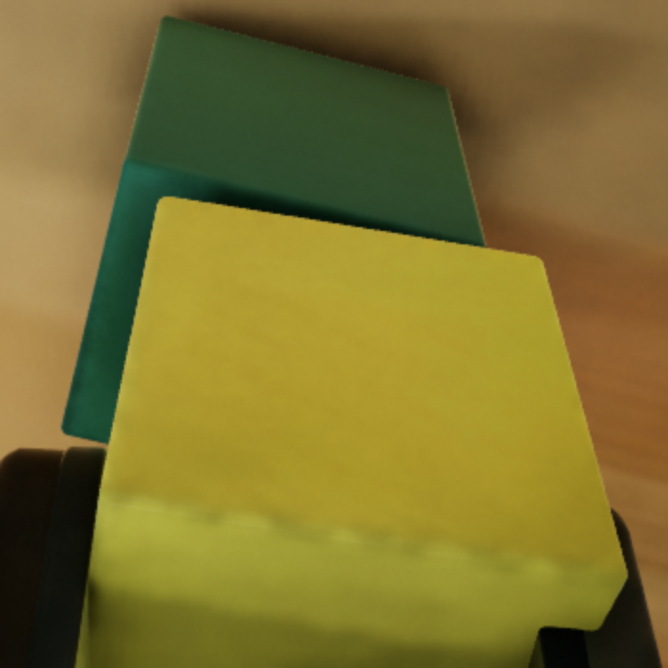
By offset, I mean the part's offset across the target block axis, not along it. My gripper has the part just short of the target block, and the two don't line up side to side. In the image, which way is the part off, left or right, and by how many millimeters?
Right, 4.5 mm

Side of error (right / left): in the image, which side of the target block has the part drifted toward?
Right

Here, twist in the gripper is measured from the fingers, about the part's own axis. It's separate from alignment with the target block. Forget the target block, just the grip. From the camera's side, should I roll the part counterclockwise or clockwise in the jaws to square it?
counterclockwise

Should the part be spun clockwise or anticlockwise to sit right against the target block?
clockwise

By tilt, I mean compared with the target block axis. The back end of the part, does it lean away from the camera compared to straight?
Yes

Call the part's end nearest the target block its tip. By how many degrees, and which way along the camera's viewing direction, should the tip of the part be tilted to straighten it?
2° away from the camera
